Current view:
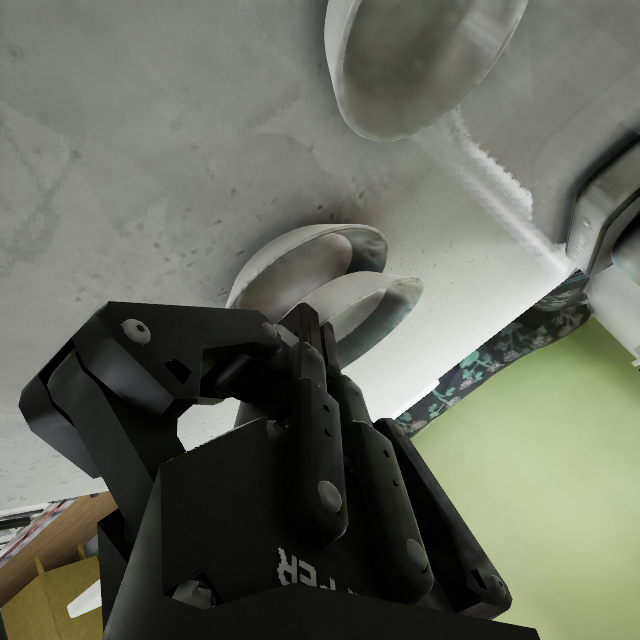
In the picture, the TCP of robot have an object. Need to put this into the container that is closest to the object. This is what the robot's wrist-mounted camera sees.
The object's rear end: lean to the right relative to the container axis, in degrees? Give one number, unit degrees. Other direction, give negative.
0

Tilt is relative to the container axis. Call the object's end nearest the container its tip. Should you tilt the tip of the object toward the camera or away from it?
away

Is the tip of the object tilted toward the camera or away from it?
toward

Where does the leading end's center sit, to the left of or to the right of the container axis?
Right

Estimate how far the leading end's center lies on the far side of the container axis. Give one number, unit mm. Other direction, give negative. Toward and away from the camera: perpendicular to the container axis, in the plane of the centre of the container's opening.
+3.8

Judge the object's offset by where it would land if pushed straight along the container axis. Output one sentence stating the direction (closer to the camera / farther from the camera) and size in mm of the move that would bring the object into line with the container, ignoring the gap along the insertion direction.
Move it 3.8 mm closer to the camera.
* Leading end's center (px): (319, 310)
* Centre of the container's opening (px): (308, 299)
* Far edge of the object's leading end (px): (329, 325)
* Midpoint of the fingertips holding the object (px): (300, 329)
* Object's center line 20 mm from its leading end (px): (344, 344)
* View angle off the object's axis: 71°
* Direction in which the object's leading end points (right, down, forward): [-0.55, -0.78, 0.30]
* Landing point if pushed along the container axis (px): (312, 301)
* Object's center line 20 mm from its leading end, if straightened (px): (343, 343)
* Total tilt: 6°
